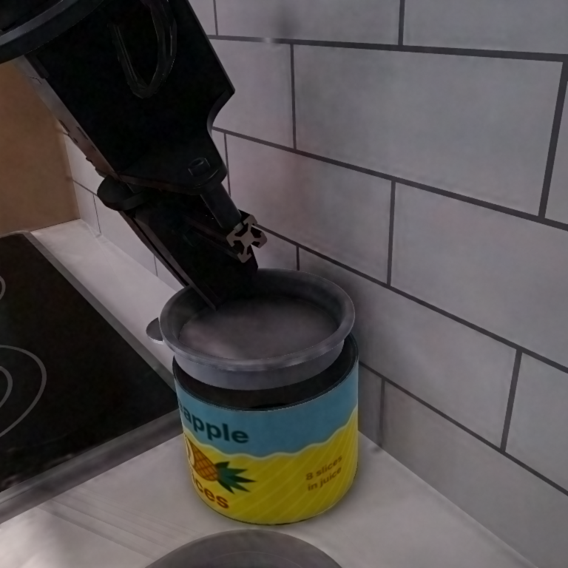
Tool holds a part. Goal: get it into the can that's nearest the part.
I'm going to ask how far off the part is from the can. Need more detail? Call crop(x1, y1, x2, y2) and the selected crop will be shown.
crop(150, 210, 480, 540)
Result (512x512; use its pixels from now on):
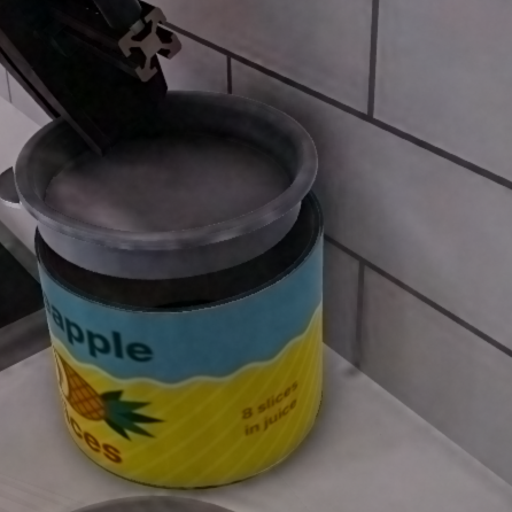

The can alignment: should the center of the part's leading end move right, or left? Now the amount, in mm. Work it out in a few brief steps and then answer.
Lower end at (168, 200), can at (178, 220)
Gap along the axis ≈ 3.8 mm
Pushed straight in, it lands at (170, 214)
Its miss has a component of 8.1 px left
Scale that way ≈ 4.45 px/mm
Offset = 8.1 / 4.45 = 1.8 mm
=> 1.8 mm right

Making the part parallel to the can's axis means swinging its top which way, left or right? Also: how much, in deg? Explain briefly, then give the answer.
Lower end at (168, 200)
10 mm back along its center line: (166, 161)
If it were straight, that would be at (165, 161)
The difference has a component of 1.1 px right
At about 4.56 px/mm, that's 1.1 / 4.56 = 0.2 mm
Its top leans asin(0.2 / 10) = 1° that way, so its lower end points left
=> 1° left

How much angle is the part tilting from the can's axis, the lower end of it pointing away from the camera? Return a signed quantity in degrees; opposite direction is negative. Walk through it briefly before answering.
If it were straight, the part would be seen about 57° from end-on
It's seen about 58° from end-on
Its top leans 58 - 57 = 1° away from the camera, so its lower end points towards the camera
=> -1

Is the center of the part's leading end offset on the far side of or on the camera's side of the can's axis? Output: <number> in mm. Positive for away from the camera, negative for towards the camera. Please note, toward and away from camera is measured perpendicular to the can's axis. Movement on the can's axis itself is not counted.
2.8
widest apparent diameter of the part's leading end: 266 px
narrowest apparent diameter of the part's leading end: 142 px
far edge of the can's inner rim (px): (172, 153)
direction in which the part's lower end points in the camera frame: [0.03, 0.89, 0.46]
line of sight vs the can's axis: 56°
